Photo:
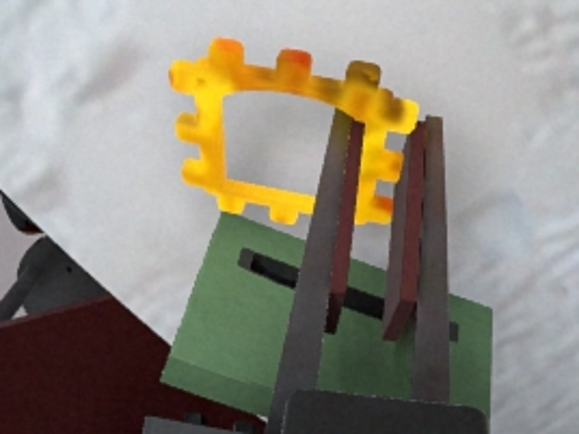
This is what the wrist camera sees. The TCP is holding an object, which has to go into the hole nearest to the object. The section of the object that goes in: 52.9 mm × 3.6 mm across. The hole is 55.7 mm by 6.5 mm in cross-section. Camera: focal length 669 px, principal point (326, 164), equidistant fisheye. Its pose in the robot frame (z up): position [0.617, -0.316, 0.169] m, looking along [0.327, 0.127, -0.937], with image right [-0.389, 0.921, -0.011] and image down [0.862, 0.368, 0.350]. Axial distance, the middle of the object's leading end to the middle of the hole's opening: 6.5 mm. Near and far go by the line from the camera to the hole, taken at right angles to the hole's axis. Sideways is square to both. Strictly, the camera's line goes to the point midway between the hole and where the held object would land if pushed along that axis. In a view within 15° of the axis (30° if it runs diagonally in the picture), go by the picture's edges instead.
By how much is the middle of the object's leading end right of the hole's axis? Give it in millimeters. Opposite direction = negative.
-25.8

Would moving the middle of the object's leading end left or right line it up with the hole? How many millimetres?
25.8 mm right

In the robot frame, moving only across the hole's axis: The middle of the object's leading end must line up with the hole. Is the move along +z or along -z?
+z

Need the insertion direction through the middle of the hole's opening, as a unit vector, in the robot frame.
[0.91, 0.00, -0.41]

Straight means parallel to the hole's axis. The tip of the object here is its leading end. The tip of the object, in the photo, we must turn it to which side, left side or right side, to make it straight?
left

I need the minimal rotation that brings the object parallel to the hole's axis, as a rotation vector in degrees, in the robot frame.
[-6, -4, -14]

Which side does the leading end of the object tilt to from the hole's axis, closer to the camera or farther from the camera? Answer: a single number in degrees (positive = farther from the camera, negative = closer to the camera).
8

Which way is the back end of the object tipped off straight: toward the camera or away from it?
The back end is tipped toward the camera.

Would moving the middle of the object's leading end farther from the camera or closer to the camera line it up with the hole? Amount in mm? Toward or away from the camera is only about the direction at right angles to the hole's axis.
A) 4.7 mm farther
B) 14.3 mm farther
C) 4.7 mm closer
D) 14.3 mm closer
C

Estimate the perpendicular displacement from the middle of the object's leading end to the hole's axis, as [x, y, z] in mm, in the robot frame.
[4.6, 23.7, 10.3]

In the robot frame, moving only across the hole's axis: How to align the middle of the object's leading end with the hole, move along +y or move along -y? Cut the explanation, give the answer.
+y
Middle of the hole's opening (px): (352, 299)
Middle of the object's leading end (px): (284, 219)
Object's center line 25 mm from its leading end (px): (287, 152)
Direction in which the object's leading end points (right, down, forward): [-0.08, 0.67, 0.73]
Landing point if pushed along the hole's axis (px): (276, 234)
